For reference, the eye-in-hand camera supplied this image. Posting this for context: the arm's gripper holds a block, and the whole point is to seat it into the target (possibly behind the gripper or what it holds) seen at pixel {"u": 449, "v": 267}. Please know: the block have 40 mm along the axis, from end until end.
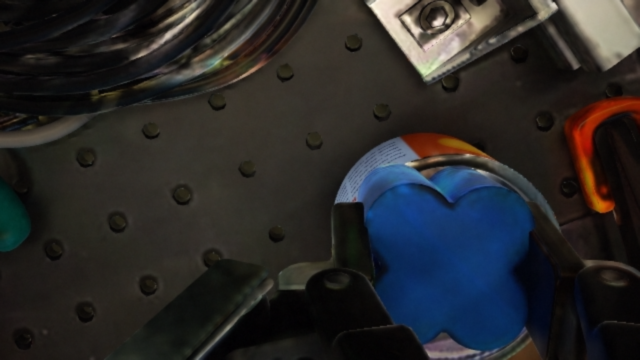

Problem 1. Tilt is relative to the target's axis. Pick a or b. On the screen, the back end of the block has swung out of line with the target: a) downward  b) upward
b
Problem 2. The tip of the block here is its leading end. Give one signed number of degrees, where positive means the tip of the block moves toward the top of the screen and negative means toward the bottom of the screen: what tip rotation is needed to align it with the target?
2.8
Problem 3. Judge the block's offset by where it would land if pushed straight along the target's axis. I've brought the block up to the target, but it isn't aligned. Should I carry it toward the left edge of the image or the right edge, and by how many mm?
The right edge, 8 mm
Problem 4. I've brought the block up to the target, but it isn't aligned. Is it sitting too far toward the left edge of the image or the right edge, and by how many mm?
The left edge, 8 mm
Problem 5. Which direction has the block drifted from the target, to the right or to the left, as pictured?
It has drifted to the left.
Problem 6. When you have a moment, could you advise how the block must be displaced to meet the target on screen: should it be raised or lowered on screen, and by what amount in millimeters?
Lowered, 12 mm
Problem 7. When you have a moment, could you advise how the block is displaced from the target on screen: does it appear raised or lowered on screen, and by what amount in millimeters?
Raised, 12 mm
